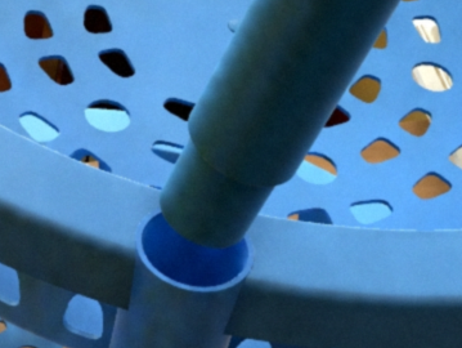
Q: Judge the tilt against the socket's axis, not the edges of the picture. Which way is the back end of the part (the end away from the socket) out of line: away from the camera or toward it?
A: Away from the camera

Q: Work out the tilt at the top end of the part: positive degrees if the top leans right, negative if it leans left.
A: +12°

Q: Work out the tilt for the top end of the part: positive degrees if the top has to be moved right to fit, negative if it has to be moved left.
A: -12°
